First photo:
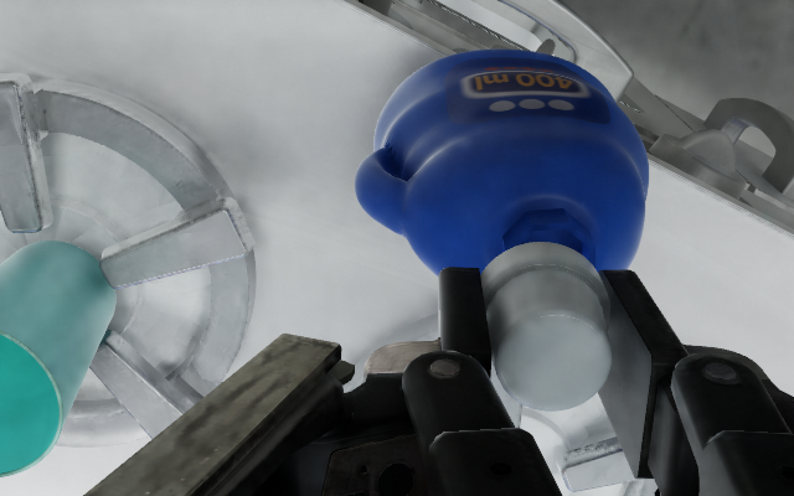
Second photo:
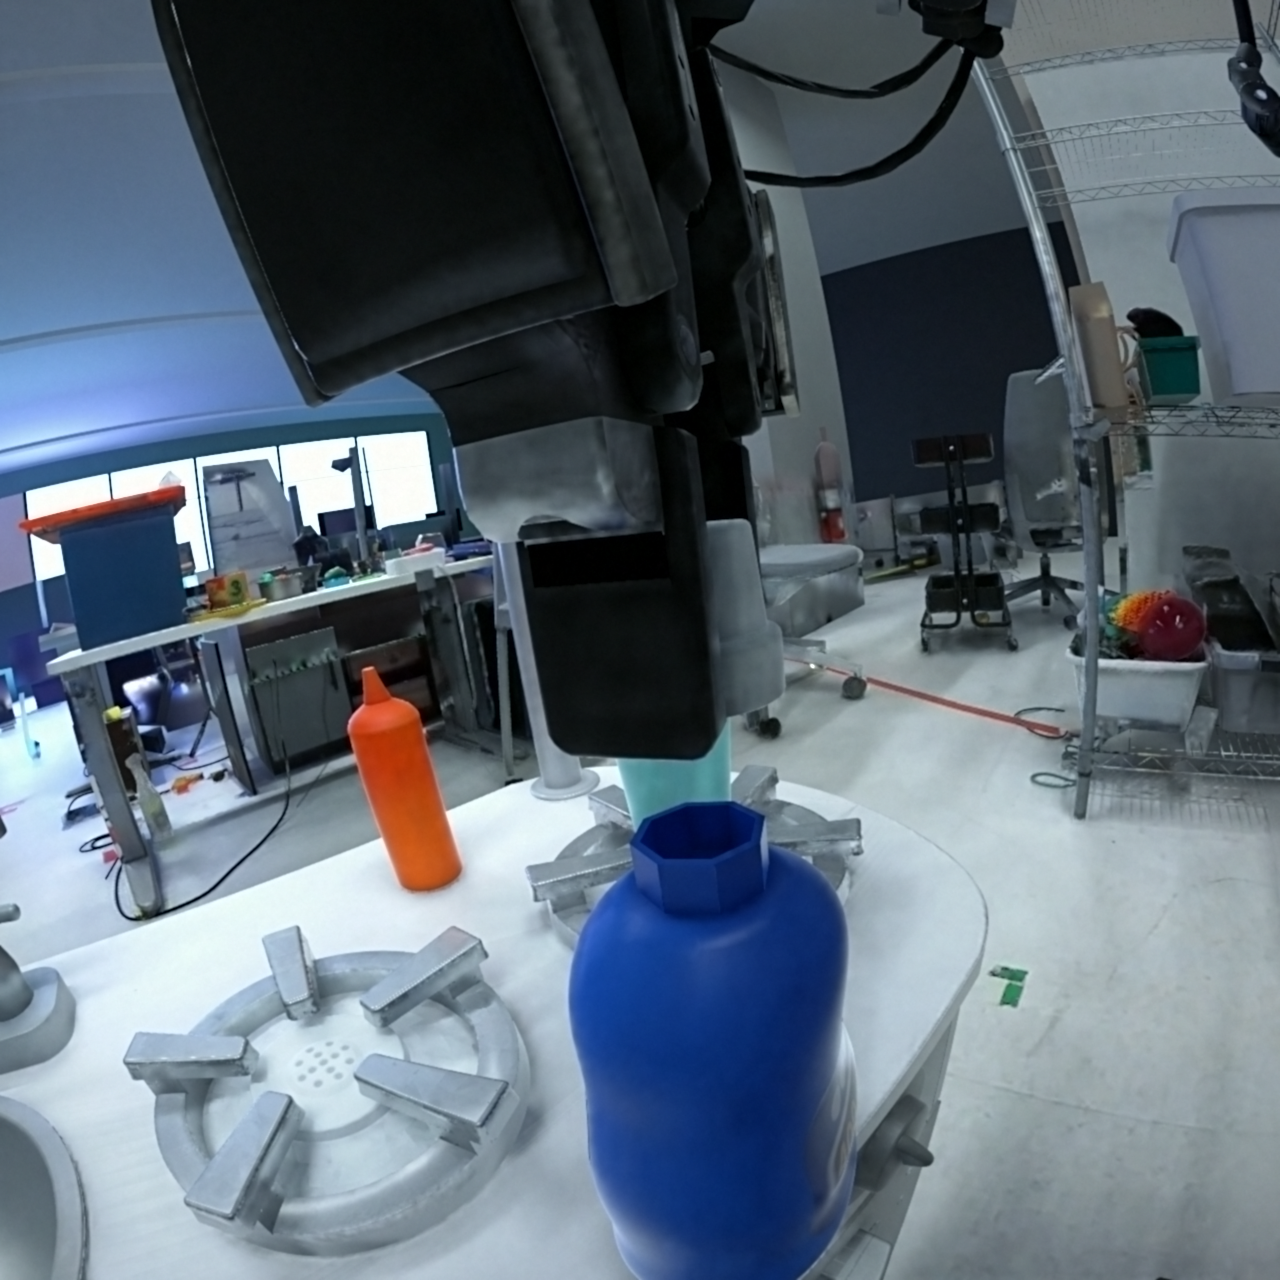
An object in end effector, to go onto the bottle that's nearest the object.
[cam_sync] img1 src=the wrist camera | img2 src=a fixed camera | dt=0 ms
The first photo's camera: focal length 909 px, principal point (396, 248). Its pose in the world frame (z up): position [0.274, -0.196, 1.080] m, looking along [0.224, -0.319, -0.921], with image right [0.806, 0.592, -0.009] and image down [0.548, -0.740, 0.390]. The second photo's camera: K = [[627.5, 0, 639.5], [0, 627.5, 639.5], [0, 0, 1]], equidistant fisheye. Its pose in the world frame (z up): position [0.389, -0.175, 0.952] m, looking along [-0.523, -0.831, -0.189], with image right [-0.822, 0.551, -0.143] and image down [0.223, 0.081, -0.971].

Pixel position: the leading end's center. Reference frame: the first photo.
(537, 302)

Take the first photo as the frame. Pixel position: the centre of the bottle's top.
(551, 264)

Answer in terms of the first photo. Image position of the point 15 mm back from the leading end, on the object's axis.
(547, 339)

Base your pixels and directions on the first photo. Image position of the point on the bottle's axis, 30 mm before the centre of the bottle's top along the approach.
(576, 334)

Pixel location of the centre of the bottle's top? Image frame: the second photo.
(698, 830)

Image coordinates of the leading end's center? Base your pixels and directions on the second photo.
(696, 695)

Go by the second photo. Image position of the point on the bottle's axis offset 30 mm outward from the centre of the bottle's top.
(671, 623)

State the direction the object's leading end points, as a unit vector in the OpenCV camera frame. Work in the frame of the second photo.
[0.11, 0.98, 0.17]

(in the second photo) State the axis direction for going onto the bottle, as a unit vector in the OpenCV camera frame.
[0.14, 0.97, 0.19]

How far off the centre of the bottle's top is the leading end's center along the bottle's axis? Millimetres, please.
18 mm

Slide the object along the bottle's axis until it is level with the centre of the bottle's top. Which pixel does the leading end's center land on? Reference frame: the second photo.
(710, 812)

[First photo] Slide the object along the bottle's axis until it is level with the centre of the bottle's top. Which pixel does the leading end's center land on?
(525, 262)

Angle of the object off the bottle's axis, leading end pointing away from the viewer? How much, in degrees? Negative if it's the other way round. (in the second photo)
-1

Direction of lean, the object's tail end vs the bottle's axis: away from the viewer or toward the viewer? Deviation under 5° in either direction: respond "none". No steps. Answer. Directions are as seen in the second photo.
none

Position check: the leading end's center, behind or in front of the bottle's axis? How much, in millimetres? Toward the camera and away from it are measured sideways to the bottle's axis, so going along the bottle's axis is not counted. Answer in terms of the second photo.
5 mm behind

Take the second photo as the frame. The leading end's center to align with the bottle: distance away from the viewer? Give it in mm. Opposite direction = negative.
-5

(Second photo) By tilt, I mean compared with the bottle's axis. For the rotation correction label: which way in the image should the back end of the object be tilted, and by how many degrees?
Left, 2°

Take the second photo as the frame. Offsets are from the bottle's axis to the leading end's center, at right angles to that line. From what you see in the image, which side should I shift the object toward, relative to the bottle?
The left

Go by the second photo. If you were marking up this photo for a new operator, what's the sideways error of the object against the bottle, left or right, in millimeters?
Right, 2 mm

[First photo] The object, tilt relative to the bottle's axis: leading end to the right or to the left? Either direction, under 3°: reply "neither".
neither
